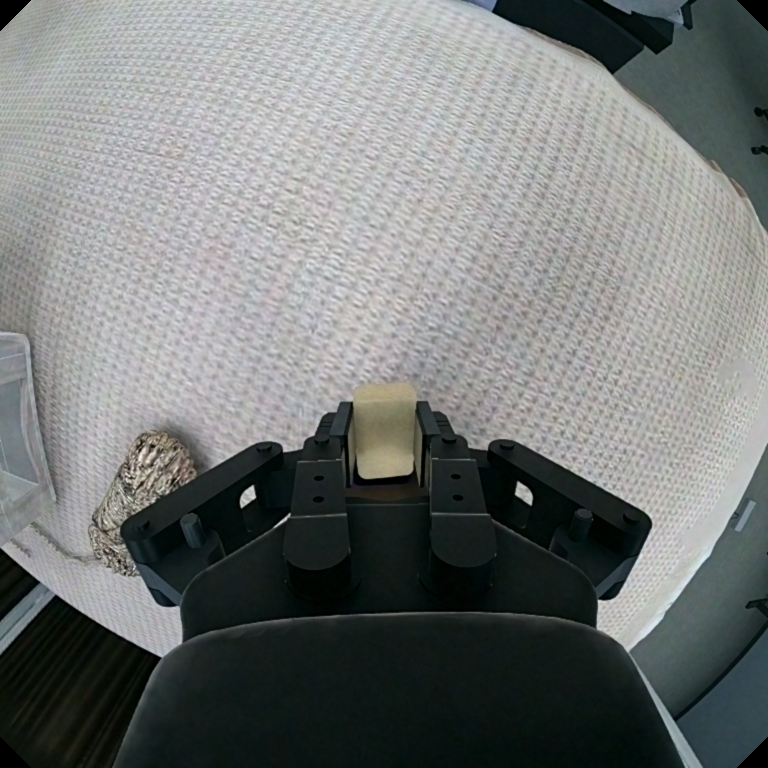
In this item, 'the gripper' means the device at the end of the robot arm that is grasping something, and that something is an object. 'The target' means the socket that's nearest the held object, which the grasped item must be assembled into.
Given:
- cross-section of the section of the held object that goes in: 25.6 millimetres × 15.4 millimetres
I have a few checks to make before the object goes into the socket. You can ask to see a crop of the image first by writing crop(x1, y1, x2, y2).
crop(310, 350, 450, 490)
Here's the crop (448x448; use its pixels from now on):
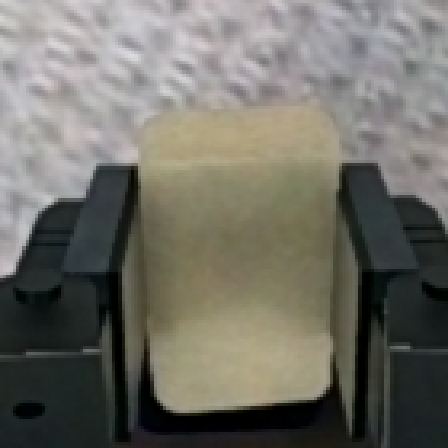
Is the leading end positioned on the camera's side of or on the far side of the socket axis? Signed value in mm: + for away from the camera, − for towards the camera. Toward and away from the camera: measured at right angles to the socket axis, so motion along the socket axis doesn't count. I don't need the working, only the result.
+0.1
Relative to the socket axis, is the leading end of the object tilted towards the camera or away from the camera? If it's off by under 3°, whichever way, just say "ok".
ok
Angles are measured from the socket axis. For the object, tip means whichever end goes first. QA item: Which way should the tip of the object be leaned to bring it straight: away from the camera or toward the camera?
The tip should be leaned 2° away from the camera.
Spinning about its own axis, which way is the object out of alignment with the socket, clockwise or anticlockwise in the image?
It's out anticlockwise.
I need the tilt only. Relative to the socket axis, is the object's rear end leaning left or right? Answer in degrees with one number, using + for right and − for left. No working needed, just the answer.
0
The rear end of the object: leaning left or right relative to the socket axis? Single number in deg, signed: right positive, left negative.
0
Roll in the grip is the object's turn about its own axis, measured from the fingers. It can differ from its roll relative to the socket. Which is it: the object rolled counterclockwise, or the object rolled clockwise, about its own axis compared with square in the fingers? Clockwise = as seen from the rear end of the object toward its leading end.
Counterclockwise
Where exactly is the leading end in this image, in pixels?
(239, 376)
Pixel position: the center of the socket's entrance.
(227, 388)
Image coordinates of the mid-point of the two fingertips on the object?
(237, 248)
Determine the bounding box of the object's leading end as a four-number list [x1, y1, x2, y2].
[152, 338, 327, 417]
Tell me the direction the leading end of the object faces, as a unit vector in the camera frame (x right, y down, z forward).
[0.00, 0.87, 0.49]
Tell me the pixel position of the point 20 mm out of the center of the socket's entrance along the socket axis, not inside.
(225, 285)
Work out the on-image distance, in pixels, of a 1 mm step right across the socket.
6.8
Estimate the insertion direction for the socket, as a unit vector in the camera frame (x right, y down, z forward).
[0.01, 0.86, 0.51]
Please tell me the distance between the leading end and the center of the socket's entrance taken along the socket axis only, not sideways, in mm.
2.4 mm
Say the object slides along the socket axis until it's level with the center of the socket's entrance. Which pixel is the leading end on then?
(239, 388)
